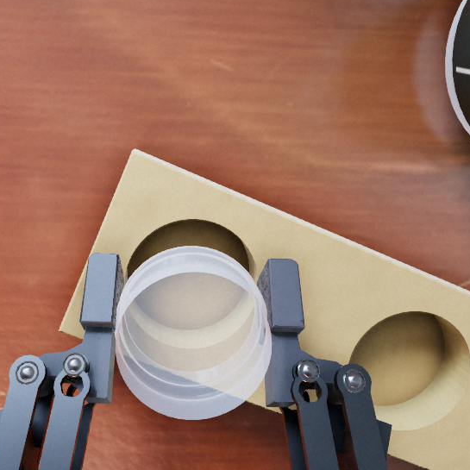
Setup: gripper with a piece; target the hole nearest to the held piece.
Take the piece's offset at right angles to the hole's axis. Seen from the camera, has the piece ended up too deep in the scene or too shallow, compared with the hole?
Too deep
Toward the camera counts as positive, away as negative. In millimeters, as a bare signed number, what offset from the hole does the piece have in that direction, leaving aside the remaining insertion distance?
-3.1
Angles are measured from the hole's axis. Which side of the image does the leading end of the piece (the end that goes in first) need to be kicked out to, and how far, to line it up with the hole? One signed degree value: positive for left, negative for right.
2°
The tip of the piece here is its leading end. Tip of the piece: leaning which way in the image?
Right
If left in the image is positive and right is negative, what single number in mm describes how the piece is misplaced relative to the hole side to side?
+2.0 mm
